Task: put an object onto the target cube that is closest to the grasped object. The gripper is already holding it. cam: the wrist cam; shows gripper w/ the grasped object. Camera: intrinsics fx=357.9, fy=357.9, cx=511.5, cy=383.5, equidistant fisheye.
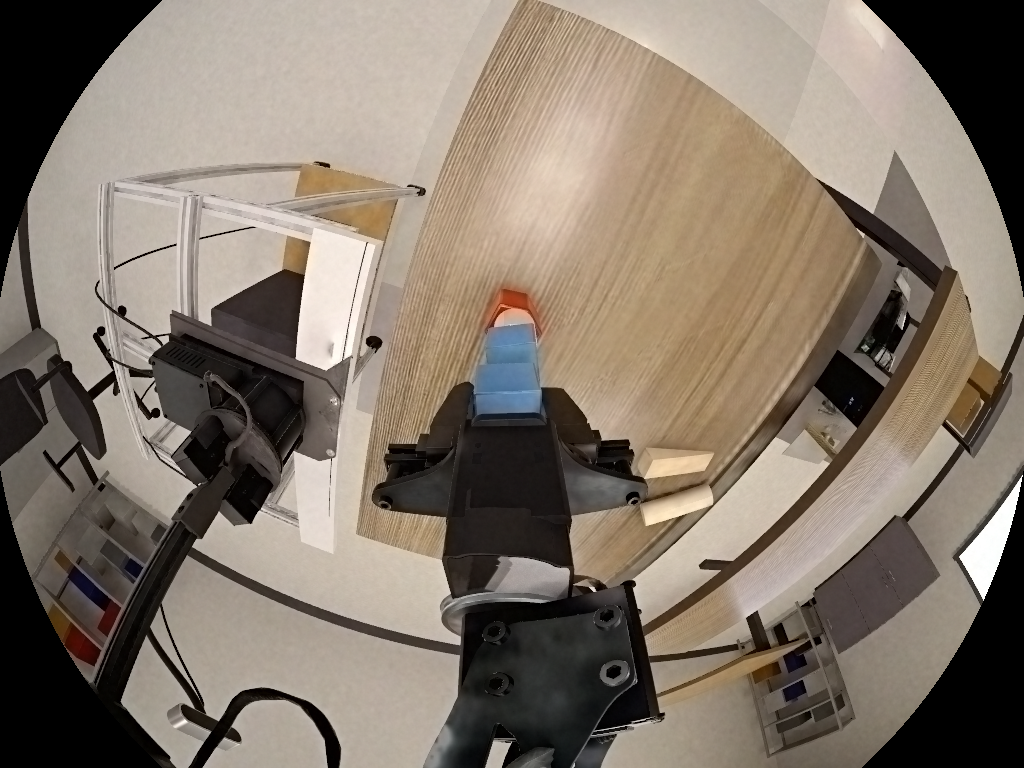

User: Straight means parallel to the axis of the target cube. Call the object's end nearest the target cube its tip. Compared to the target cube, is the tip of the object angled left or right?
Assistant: Left.
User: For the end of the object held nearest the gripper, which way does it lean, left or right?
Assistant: right
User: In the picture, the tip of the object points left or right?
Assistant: left
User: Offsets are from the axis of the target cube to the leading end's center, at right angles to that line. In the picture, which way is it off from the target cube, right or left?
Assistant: left
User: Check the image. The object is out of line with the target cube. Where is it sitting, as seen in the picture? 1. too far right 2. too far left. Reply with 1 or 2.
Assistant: 2
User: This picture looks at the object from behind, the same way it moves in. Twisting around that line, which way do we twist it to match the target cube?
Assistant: Counterclockwise.
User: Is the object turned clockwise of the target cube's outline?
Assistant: Yes.
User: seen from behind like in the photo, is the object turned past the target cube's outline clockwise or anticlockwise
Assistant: clockwise
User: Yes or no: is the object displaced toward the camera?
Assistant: No
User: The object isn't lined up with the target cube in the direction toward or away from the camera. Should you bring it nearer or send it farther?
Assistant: Nearer
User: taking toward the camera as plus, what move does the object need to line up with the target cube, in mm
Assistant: +2.0 mm
